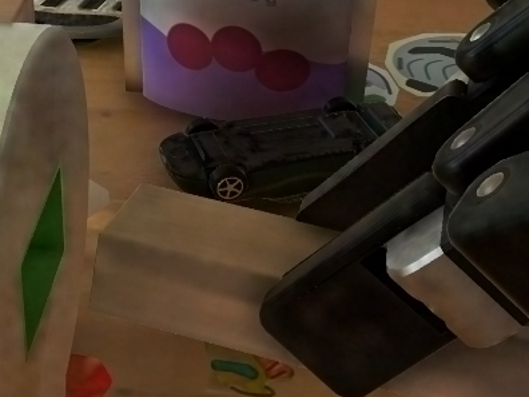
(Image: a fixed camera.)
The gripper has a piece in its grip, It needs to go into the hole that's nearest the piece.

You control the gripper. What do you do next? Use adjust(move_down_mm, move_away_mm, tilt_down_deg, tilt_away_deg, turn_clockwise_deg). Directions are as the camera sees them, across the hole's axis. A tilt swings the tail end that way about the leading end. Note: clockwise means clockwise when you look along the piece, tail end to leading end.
adjust(3.7, 0.7, -9, 4, -13)

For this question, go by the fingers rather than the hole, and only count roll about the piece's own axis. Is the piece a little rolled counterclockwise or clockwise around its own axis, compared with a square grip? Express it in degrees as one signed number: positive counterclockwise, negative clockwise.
-10

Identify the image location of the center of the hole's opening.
(44, 257)

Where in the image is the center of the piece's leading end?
(115, 243)

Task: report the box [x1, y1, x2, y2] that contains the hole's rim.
[20, 165, 64, 355]

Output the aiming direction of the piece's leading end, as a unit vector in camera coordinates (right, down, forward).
[-0.94, -0.23, 0.25]

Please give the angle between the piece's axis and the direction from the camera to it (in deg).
77

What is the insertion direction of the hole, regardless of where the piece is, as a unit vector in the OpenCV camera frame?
[-0.98, -0.09, 0.17]

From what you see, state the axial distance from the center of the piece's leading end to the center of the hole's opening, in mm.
12

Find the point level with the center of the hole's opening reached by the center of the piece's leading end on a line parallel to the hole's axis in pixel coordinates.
(45, 236)

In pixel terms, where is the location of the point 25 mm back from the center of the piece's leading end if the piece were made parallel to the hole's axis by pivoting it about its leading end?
(259, 257)

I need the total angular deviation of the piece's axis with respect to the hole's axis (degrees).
9
